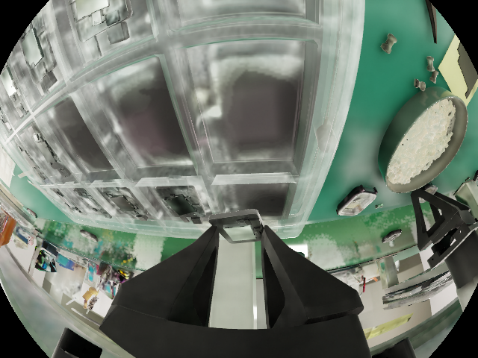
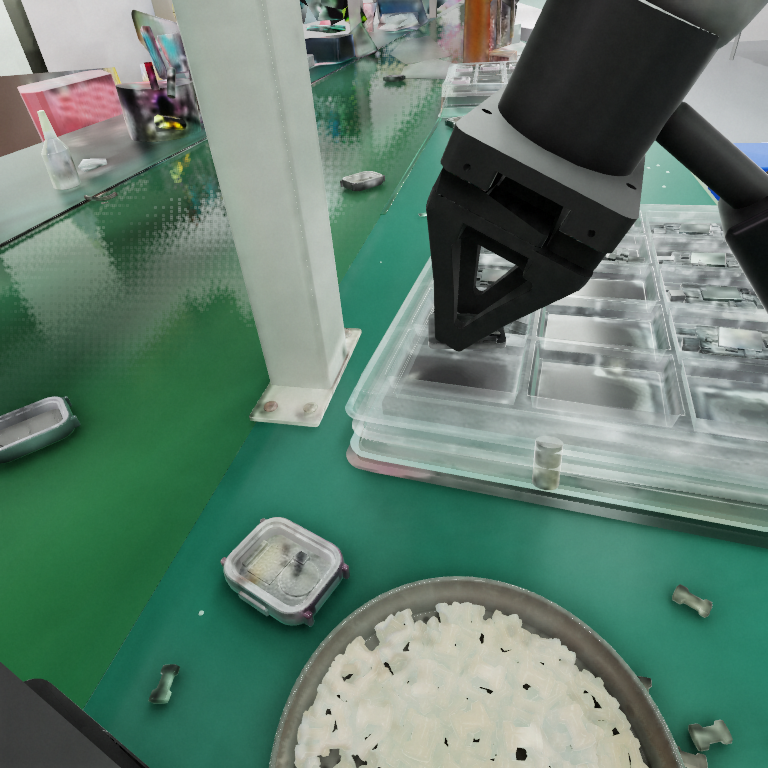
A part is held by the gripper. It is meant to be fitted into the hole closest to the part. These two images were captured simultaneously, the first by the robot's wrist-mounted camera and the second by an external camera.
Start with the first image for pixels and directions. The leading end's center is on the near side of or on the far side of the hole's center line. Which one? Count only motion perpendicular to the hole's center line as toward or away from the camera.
Near side
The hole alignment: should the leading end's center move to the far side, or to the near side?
Far side
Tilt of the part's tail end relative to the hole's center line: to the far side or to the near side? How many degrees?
Near side, 1°
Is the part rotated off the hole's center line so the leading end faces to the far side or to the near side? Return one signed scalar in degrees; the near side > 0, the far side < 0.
-1
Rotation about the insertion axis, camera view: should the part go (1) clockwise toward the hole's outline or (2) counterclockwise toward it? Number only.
1
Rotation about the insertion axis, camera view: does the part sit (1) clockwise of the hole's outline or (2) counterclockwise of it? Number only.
2
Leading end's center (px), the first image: (241, 226)
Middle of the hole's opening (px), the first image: (255, 214)
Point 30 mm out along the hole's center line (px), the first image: (256, 258)
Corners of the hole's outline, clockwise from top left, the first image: (211, 185), (297, 182), (282, 232), (227, 234)
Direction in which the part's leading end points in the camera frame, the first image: [0.03, -0.74, 0.67]
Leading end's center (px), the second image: (465, 333)
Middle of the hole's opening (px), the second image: (458, 357)
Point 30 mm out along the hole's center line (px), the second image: (459, 305)
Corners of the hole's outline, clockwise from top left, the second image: (410, 328), (527, 340), (517, 393), (386, 375)
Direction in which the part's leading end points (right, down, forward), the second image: [0.05, 0.79, 0.61]
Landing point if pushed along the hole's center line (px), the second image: (465, 348)
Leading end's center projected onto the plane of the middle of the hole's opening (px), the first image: (241, 213)
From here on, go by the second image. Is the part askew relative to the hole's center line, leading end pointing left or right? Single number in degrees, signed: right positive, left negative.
-1
